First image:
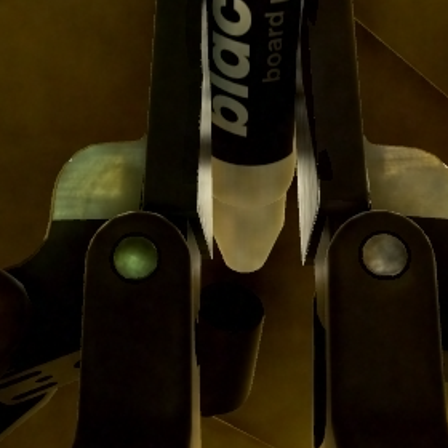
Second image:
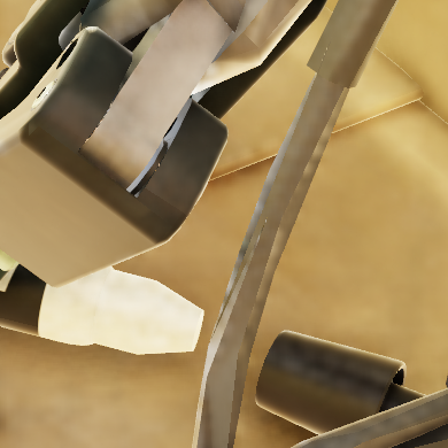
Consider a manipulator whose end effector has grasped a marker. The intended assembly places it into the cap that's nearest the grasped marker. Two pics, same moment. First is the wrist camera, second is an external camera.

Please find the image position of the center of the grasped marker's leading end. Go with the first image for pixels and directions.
[244, 258]
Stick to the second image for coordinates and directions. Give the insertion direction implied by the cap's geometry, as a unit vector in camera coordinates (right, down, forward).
[0.92, 0.33, -0.20]
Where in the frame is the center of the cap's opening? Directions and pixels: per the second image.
[272, 368]
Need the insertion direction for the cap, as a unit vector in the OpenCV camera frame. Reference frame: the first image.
[-0.22, 0.82, 0.53]
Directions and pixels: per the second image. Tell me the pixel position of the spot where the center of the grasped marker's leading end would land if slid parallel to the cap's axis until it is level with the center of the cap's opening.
[274, 358]
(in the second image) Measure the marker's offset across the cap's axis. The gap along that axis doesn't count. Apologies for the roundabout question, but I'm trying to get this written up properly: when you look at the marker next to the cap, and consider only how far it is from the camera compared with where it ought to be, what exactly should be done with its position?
Move it farther from the camera
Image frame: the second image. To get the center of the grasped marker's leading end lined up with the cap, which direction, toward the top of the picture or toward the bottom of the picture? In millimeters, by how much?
down, 1.7 mm
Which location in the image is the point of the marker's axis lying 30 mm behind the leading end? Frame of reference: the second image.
[45, 291]
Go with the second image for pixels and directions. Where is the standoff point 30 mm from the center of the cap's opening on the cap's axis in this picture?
[129, 315]
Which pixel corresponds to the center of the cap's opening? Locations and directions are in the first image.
[229, 307]
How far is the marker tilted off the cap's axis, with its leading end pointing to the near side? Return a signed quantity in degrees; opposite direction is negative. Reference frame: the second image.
-8.7
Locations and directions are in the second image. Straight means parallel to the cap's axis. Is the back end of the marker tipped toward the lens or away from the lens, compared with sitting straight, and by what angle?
Toward the lens, 8.7°
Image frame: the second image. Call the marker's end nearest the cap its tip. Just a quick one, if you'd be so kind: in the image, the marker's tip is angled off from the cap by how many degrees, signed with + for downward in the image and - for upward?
-5.5°
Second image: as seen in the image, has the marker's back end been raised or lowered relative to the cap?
it's been lowered.
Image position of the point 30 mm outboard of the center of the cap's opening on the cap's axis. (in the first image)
[259, 193]
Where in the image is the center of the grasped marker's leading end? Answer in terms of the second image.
[197, 330]
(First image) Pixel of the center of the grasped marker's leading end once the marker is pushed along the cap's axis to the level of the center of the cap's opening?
[229, 315]
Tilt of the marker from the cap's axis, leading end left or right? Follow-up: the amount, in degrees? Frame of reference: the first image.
right, 9.6°
